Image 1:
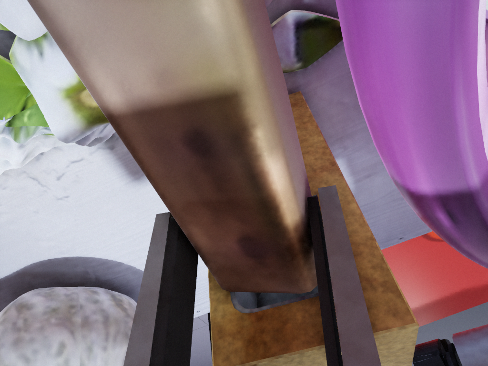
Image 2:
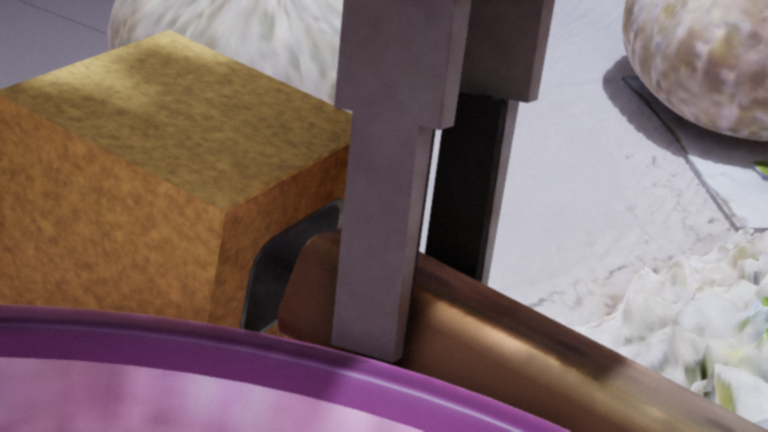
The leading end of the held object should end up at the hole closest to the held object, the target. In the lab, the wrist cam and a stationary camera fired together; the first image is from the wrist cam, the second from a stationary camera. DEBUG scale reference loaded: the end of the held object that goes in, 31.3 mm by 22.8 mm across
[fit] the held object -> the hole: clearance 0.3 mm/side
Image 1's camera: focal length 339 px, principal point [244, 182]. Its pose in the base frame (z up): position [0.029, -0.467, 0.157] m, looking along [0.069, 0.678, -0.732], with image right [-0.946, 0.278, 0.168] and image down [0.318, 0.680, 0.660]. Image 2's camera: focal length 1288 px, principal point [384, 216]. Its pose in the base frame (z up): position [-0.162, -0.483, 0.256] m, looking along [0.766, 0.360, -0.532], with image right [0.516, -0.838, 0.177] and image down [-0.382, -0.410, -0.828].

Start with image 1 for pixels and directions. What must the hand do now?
Twist the held object 17° counterclockwise, as seen from its back end. Move the held object 3 mm right. Then slide it straight in.
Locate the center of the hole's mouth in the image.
[281, 265]
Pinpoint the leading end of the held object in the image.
[270, 260]
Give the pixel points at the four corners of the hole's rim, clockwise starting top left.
[230, 248], [319, 223], [343, 286], [237, 313]
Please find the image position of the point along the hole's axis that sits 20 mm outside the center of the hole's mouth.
[266, 228]
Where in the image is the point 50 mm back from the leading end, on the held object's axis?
[212, 132]
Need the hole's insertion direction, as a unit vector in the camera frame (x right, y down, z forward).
[0.28, 0.68, 0.68]
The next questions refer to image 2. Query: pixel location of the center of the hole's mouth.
[293, 269]
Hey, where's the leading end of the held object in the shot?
[319, 273]
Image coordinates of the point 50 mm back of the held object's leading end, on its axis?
[527, 382]
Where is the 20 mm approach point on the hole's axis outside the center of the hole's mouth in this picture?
[372, 310]
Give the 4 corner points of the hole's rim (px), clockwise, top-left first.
[257, 250], [343, 197], [324, 285], [240, 345]
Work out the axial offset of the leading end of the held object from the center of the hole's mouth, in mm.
5 mm
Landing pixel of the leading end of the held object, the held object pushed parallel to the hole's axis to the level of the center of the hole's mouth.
[300, 263]
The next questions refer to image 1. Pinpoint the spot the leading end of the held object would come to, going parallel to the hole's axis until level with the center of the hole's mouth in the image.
[273, 268]
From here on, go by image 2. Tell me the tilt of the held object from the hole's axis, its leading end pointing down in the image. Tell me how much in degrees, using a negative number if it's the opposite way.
0
